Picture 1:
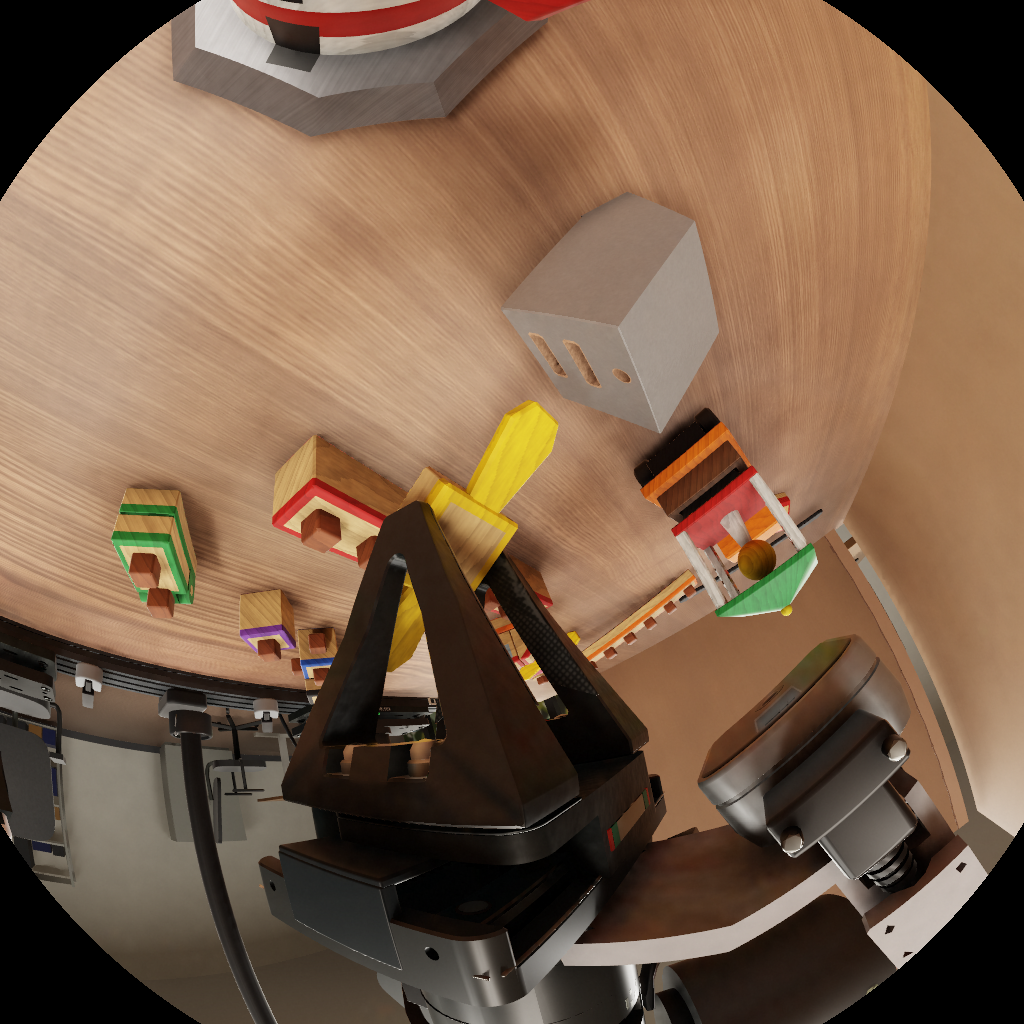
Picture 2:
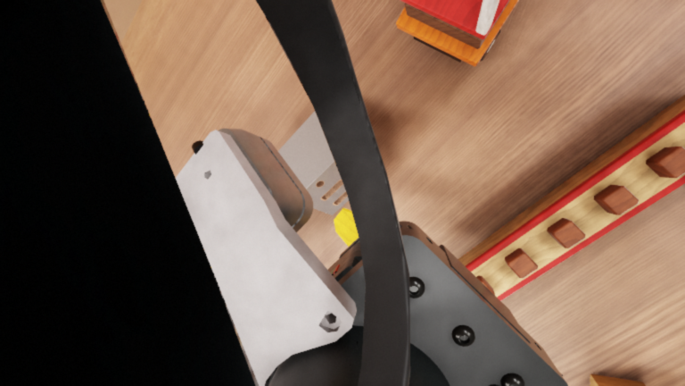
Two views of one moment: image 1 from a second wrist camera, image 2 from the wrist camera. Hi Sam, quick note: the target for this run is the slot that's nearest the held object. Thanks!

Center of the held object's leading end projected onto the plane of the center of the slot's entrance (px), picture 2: [328, 192]
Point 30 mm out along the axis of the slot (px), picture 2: [349, 220]
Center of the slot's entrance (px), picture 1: [583, 364]
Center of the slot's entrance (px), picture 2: [332, 190]
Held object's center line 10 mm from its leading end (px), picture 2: [346, 224]
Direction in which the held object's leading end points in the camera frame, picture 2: [-0.48, -0.67, 0.57]
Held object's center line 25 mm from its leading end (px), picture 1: [496, 481]
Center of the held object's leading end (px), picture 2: [339, 213]
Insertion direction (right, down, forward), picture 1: [0.57, -0.82, 0.05]
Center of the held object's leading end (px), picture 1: [544, 411]
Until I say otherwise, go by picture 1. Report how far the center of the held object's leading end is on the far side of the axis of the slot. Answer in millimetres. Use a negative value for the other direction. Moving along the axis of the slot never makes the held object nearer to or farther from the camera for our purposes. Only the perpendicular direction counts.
-3.6
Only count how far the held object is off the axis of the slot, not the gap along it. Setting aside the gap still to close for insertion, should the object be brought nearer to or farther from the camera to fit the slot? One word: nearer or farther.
farther
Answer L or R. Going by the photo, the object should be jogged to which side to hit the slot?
R
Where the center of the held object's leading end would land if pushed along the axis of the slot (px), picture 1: [582, 358]
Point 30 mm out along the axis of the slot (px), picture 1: [530, 439]
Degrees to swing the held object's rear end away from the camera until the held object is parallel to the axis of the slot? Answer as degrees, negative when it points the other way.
-4.8
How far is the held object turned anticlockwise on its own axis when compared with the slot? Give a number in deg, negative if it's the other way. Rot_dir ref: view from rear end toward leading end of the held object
+9.1
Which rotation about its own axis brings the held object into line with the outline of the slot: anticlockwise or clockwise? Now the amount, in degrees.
9.1° clockwise
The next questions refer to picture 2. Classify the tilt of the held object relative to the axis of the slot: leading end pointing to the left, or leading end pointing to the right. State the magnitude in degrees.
4.7° left
